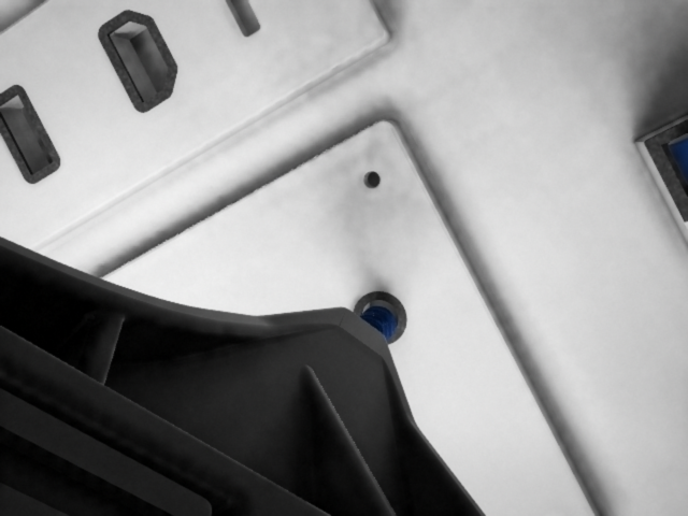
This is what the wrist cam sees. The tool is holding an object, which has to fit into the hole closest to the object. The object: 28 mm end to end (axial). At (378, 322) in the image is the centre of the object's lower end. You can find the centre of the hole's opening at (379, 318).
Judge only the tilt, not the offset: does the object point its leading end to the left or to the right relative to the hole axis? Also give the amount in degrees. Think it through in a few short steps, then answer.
Leading end at (378, 322)
10 mm back along its center line: (366, 337)
If it were straight, that would be at (369, 332)
The difference has a component of 3.6 px to the left
At about 4.55 px/mm, that's 3.6 / 4.55 = 0.8 mm
Its back end leans asin(0.8 / 10) = 5° that way, so its leading end points to the right
Final answer: 5° right
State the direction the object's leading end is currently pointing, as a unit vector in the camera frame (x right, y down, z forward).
[0.32, -0.25, 0.92]
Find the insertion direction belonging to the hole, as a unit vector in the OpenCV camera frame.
[0.24, -0.14, 0.96]
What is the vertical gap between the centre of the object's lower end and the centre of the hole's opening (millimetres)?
3.1
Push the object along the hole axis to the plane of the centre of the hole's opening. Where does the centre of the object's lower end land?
(381, 319)
